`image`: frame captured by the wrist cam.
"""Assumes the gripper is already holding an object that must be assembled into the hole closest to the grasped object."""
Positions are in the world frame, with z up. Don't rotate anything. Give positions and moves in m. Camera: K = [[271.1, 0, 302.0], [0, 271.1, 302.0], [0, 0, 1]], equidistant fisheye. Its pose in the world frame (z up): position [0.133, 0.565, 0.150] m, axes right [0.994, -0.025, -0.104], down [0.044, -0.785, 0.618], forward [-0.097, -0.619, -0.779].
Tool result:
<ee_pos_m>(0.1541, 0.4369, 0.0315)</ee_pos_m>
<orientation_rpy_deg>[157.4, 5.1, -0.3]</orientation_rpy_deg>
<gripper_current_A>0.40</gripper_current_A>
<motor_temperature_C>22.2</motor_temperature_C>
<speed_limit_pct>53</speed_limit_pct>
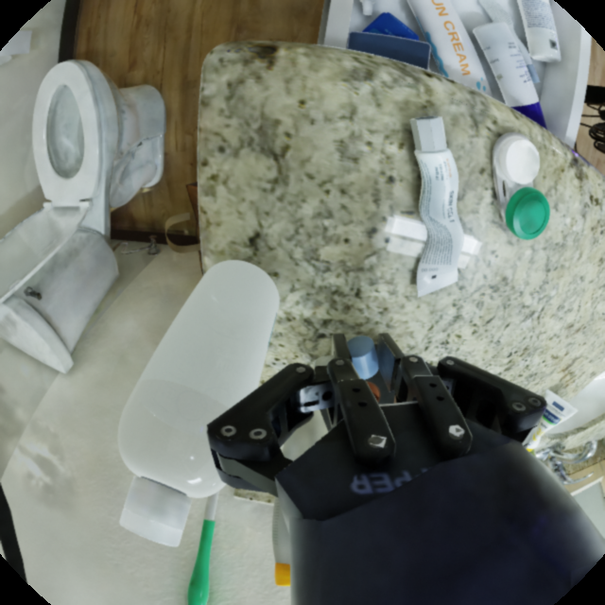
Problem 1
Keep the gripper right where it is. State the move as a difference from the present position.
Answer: (0.0000, 0.0000, 0.0000)
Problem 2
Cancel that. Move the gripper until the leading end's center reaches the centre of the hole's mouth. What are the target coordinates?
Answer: (0.1556, 0.4196, 0.0423)
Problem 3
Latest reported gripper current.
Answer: 0.40 A
